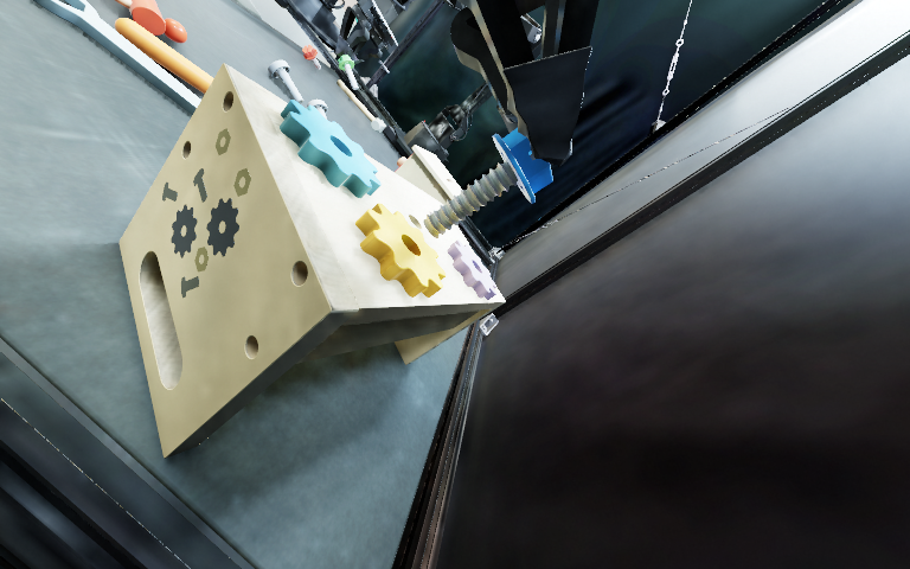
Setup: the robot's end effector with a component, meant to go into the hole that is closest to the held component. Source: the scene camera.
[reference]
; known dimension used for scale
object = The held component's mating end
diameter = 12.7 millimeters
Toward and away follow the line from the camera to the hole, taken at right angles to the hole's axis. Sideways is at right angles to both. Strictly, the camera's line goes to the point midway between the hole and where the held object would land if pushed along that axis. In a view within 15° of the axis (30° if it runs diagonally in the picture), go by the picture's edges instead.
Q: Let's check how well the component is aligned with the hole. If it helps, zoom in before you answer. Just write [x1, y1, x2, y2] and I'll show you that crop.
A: [360, 120, 520, 280]
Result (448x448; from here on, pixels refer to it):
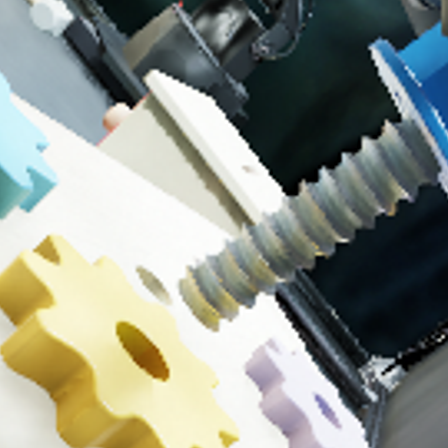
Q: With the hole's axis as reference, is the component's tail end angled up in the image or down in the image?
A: Down
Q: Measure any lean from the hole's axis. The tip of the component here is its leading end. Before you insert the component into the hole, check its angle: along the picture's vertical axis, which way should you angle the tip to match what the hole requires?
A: Down
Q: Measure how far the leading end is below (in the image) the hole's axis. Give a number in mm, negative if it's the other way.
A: +0.2
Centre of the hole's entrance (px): (143, 350)
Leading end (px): (194, 308)
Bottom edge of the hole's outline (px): (168, 379)
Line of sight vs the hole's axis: 69 degrees
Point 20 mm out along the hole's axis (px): (225, 280)
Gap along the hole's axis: 12.5 mm
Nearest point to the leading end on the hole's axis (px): (193, 307)
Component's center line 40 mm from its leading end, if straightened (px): (377, 151)
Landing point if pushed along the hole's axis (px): (144, 350)
